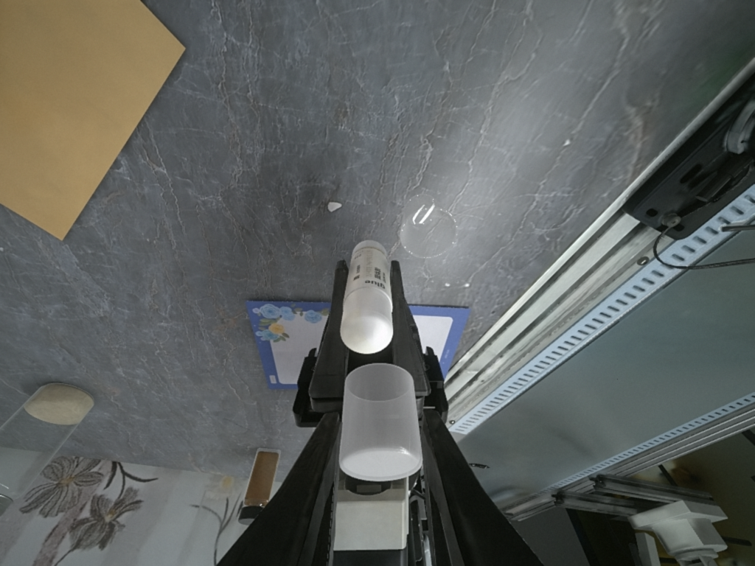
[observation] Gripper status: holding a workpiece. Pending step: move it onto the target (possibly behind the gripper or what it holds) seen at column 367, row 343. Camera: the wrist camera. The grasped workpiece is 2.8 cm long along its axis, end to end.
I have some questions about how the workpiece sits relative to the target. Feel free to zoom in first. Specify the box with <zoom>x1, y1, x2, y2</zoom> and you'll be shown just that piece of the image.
<zoom>280, 300, 490, 510</zoom>
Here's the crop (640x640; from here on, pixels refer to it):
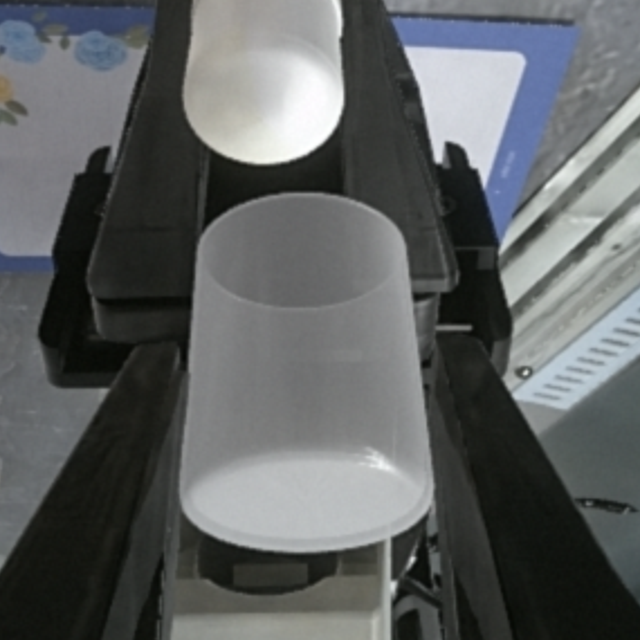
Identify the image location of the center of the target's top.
(267, 132)
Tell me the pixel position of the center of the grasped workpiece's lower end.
(301, 255)
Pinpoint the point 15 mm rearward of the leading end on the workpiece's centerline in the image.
(304, 378)
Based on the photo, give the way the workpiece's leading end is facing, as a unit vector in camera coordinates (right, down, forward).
[-0.01, -0.62, 0.78]
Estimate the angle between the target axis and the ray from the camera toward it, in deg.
50
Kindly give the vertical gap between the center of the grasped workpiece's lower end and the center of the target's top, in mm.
20.9
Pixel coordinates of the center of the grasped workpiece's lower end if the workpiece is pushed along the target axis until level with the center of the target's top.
(298, 124)
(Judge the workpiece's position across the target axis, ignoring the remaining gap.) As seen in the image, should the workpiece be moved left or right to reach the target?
Left
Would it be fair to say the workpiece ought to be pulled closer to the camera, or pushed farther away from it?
pushed
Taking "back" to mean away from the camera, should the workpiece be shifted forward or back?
back
